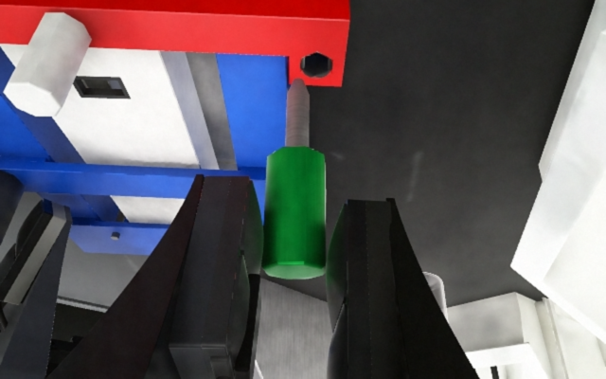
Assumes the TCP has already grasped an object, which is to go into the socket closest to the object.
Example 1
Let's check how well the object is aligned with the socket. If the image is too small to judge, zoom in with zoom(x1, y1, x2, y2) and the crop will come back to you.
zoom(230, 30, 410, 210)
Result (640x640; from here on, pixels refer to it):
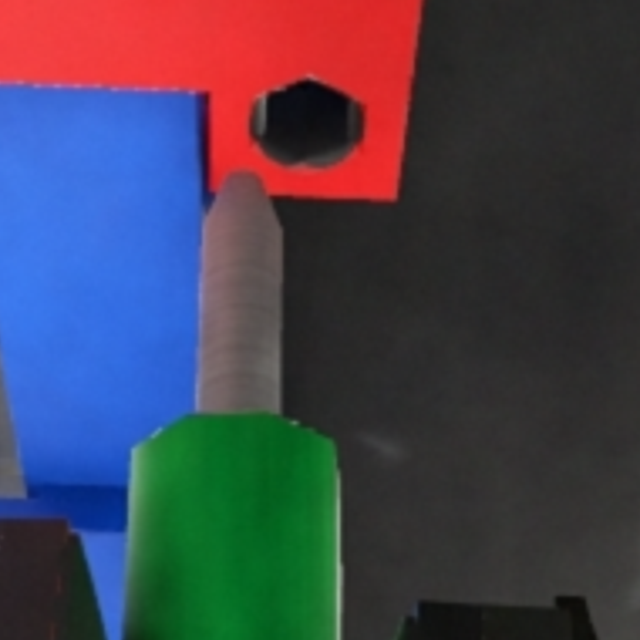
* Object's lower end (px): [243, 178]
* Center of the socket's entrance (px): [306, 127]
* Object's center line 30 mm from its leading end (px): [235, 531]
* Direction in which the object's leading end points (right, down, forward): [0.01, -0.91, 0.41]
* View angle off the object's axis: 52 degrees
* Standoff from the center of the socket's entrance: 8.9 mm
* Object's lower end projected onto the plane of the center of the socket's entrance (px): [248, 97]
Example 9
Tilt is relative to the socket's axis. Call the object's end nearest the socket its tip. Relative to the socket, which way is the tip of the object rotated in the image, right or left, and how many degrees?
Left, 2 degrees
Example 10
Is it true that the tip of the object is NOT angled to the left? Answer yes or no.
no
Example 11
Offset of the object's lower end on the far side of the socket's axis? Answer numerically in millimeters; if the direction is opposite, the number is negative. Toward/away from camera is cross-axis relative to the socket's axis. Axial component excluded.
-2.8
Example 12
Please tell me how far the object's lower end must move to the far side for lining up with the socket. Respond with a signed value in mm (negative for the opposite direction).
2.8
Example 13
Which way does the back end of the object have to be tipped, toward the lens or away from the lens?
Toward the lens
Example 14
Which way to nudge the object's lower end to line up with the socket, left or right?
Right
